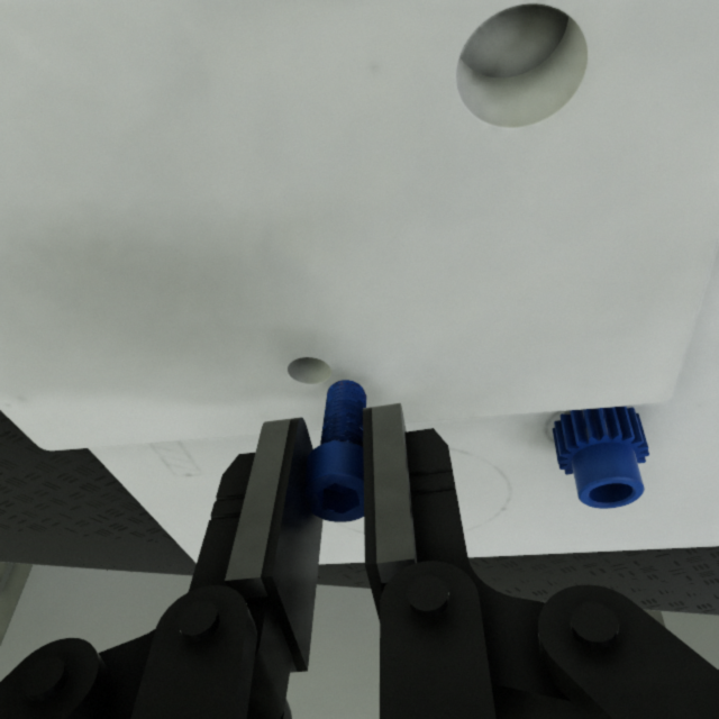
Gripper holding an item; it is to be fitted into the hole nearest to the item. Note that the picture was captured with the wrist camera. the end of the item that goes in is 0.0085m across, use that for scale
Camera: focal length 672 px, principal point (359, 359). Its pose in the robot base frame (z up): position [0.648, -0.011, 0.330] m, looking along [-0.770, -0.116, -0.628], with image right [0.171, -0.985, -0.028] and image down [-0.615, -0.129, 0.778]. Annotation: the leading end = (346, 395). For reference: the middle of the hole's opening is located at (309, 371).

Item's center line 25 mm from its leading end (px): (340, 487)
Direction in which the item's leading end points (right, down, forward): [0.03, -0.61, 0.79]
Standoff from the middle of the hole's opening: 5 mm
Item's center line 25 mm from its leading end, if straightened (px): (341, 506)
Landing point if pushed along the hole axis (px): (347, 376)

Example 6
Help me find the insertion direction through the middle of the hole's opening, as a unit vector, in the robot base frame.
[0.00, 0.00, -1.00]

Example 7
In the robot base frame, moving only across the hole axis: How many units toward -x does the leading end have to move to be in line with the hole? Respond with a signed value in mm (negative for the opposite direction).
0

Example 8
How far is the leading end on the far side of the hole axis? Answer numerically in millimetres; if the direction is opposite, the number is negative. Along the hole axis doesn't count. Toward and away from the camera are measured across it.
1

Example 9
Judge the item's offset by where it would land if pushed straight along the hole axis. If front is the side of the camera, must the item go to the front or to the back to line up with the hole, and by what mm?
To the front, 1 mm.

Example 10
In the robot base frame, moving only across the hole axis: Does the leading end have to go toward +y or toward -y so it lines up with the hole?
+y

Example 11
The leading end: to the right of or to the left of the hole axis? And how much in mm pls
Right, 8 mm

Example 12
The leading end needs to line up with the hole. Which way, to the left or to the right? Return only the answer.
Left

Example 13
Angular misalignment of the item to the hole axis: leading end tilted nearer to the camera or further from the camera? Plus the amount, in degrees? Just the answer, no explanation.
Further, 13°

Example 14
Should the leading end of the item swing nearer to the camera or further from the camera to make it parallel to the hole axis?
Nearer

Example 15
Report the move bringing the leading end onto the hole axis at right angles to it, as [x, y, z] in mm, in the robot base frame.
[0.0, 8.2, 0.0]
